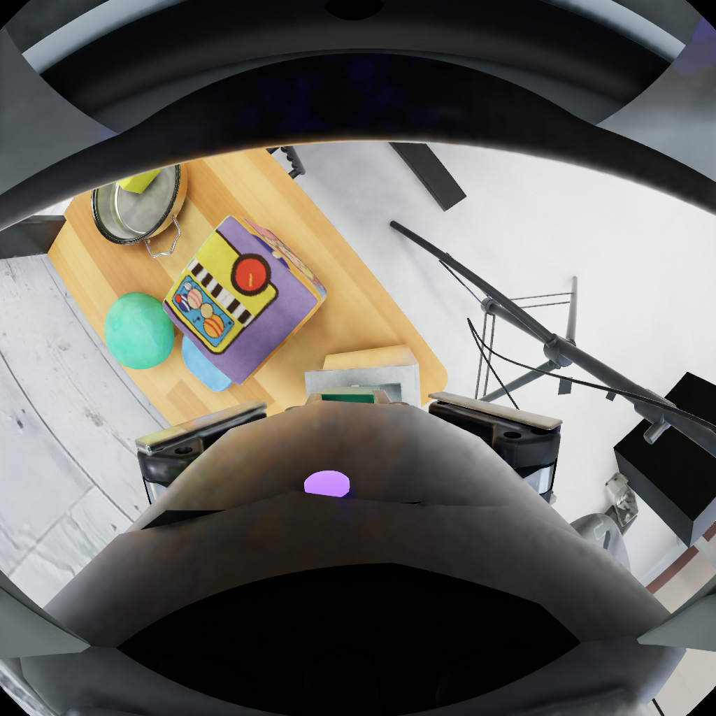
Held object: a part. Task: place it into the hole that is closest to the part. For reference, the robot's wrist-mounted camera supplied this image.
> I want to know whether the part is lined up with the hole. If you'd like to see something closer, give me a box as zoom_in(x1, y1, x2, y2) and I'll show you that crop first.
zoom_in(280, 320, 440, 480)
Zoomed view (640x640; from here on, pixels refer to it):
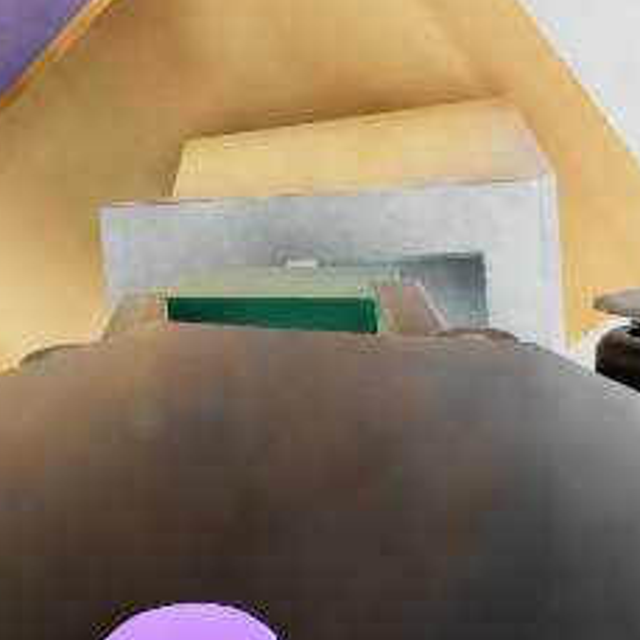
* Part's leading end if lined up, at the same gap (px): [384, 359]
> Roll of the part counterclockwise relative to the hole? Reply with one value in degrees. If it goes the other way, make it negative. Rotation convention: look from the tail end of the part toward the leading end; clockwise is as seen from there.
-3
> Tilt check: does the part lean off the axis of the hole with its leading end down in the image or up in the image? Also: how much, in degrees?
3° up
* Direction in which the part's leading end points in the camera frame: [0.17, -0.07, 0.98]
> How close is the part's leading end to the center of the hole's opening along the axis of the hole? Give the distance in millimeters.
Can't tell exactly from nearly end-on: about 1 to 23 mm. A side view would settle it.
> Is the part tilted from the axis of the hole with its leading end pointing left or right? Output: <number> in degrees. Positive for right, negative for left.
-4
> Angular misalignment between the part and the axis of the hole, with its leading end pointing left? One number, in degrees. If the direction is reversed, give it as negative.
4
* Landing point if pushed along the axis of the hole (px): [312, 355]
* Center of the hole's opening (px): [390, 354]
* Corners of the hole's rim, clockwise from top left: [286, 261], [484, 250], [496, 448], [300, 452]
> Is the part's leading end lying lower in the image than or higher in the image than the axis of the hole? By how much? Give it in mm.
0.6 mm lower
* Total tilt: 5°
